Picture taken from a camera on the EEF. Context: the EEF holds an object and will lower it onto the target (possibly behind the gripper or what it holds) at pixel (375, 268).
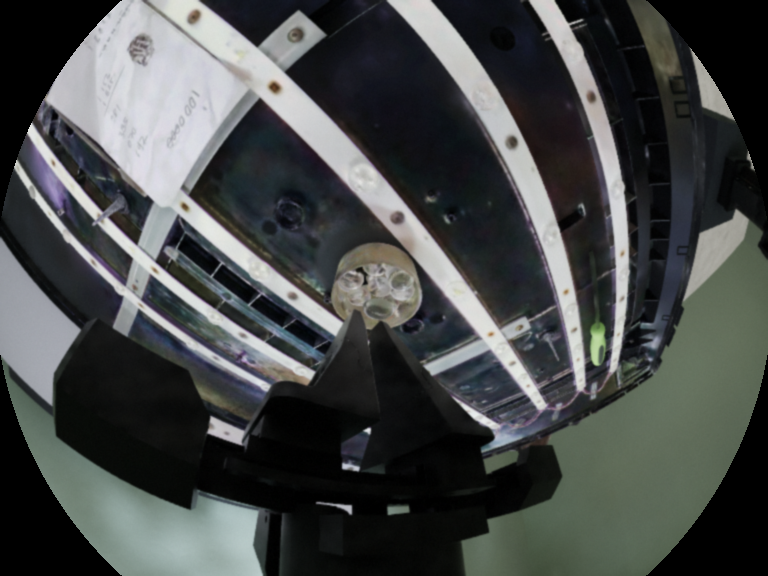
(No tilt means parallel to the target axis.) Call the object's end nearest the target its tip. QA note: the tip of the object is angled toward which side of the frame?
Right
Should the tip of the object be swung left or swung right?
It should be swung left.
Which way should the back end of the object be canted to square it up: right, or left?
It should be canted right.
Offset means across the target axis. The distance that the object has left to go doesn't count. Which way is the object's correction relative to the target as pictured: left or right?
Left
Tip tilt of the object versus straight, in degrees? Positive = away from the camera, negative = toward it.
-12°
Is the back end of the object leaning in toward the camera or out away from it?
away
